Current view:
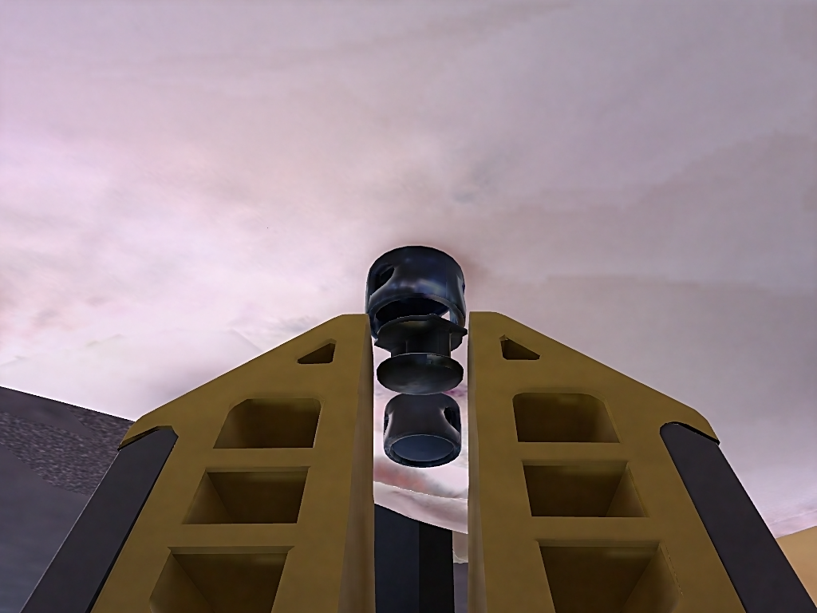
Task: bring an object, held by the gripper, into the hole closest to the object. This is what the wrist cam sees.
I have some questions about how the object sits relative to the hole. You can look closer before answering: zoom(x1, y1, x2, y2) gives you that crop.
zoom(340, 230, 510, 400)
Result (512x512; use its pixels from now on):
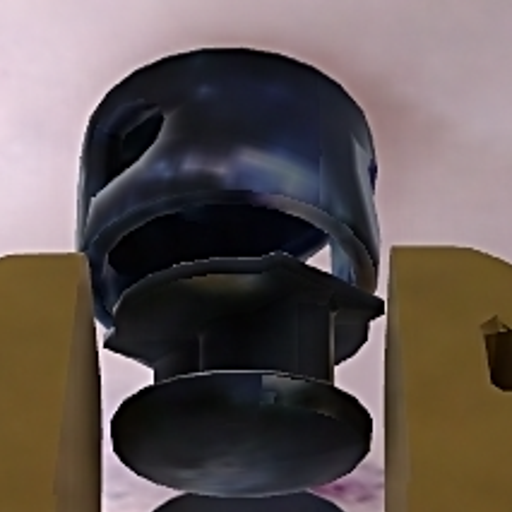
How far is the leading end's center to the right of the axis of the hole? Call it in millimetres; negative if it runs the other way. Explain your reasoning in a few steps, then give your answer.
Leading end at [241, 313], hole at [227, 286]
Gap along the axis ≈ 3.5 mm
Pushed straight in, it lands at [241, 260]
Its miss has a component of 14.0 px right
Scale that way ≈ 18.9 px/mm
Offset = 14.0 / 18.9 = 0.7 mm
Answer: 0.7
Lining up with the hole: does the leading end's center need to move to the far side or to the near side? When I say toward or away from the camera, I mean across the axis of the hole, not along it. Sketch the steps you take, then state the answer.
Leading end at [241, 313], hole at [227, 286]
Gap along the axis ≈ 3.5 mm
Pushed straight in, it lands at [241, 260]
Its miss has a component of 26.1 px to the near side
Scale that way ≈ 11.57 px/mm
Offset = 26.1 / 11.57 = 2.3 mm
Answer: Far side
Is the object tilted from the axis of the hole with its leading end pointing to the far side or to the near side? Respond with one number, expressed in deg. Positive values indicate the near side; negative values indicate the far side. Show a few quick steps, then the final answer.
If it were straight, the object would be seen about 53° from end-on
It's seen about 64° from end-on
Its tail end leans 64 - 53 = 11° to the far side, so its leading end points to the near side
Answer: 11
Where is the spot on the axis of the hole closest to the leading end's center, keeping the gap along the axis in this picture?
[227, 339]
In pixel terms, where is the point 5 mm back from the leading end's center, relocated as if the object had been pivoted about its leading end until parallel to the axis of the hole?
[241, 394]
